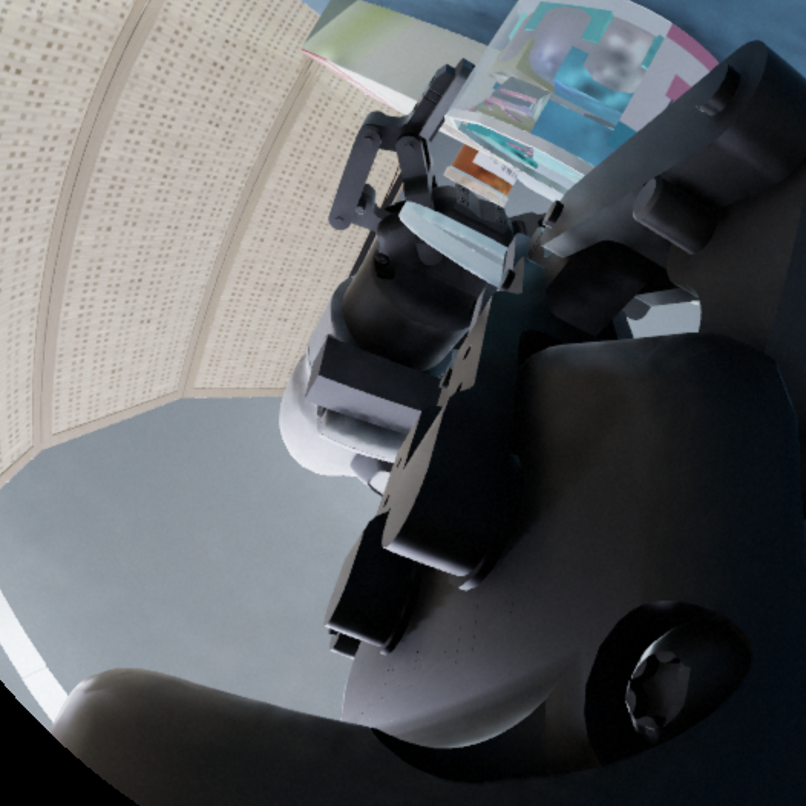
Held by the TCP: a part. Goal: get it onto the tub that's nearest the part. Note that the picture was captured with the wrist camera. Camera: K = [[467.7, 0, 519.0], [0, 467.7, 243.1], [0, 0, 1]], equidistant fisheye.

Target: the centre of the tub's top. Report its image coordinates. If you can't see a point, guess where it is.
[559, 181]
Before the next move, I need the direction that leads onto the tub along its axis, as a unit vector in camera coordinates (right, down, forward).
[0.48, -0.88, -0.05]
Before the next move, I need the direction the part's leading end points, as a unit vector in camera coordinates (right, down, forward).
[0.48, -0.87, -0.04]
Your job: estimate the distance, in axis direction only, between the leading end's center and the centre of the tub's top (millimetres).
34.8 mm
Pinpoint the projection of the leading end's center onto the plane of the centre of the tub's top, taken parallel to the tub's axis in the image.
[562, 186]
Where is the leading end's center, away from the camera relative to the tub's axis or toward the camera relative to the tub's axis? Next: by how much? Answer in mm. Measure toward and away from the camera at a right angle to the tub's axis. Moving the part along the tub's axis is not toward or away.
Hard to tell from this view: somewhere between 5.0 mm toward and 17.0 mm away. I'd look again from closer, or from another side.
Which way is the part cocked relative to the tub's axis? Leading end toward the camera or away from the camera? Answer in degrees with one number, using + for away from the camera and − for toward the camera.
1
